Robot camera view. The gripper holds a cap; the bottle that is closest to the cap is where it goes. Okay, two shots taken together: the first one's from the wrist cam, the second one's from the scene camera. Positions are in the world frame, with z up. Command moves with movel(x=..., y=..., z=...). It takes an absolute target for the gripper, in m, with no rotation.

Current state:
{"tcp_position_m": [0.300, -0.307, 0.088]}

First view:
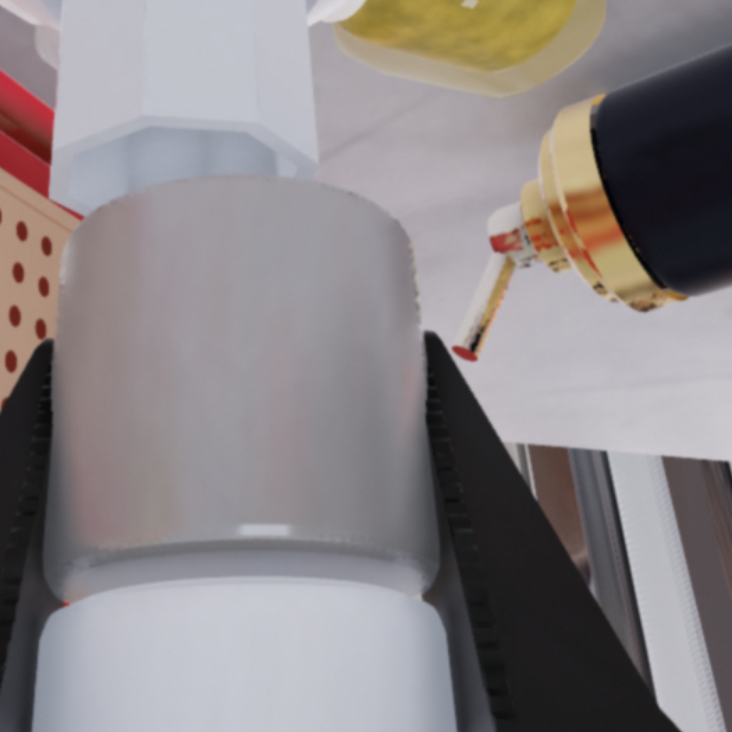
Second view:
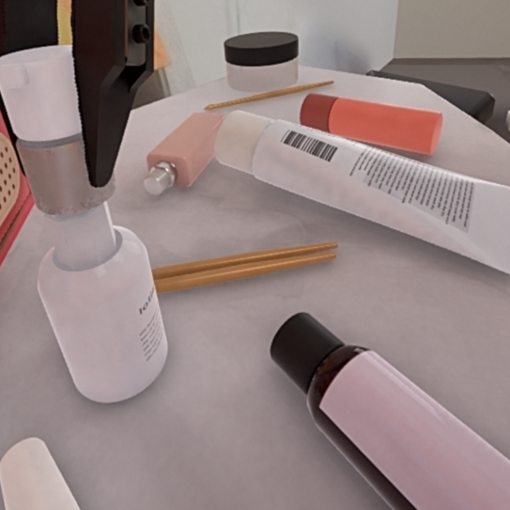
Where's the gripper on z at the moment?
0.088

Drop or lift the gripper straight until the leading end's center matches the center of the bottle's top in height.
movel(x=0.300, y=-0.307, z=0.083)

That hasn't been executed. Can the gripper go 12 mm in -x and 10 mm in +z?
movel(x=0.288, y=-0.307, z=0.098)
